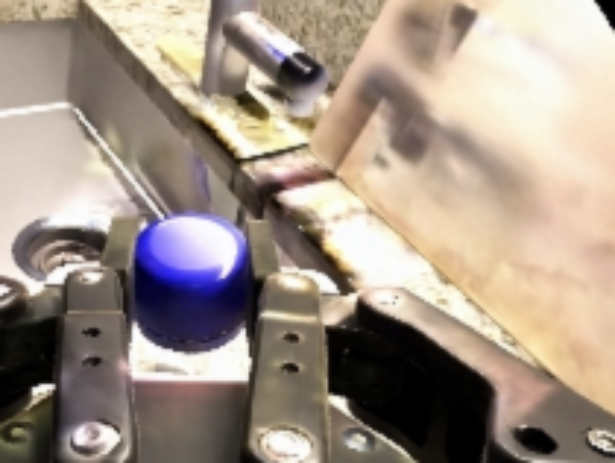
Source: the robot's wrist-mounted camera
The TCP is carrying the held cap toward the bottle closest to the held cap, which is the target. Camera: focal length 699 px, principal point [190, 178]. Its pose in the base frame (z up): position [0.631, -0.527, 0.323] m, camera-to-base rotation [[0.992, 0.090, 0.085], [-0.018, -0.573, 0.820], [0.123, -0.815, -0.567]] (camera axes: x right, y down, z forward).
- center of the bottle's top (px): [178, 328]
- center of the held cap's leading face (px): [190, 310]
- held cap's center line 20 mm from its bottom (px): [190, 253]
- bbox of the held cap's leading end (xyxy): [133, 272, 247, 354]
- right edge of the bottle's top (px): [222, 336]
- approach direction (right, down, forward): [-0.12, 0.81, 0.57]
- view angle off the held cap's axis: 45°
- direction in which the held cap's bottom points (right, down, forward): [0.01, 0.83, 0.56]
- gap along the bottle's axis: 12 mm
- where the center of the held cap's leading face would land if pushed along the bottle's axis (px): [185, 340]

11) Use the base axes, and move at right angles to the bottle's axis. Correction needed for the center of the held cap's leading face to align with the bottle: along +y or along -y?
+y

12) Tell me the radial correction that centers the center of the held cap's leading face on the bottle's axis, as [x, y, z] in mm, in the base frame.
[-2.0, 4.2, 0.0]

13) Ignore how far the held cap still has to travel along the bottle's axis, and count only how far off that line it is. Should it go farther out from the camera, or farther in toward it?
Farther out from the camera, 4 mm.

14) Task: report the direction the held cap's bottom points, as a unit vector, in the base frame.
[0.13, -0.02, -0.99]

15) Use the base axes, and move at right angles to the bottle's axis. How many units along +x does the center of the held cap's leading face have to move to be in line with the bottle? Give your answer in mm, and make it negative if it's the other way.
-2

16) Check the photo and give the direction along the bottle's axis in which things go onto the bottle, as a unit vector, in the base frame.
[0.00, 0.00, -1.00]

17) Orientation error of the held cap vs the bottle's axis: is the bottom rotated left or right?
right

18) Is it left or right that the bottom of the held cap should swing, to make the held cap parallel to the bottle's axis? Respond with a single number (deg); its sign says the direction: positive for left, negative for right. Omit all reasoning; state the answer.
8
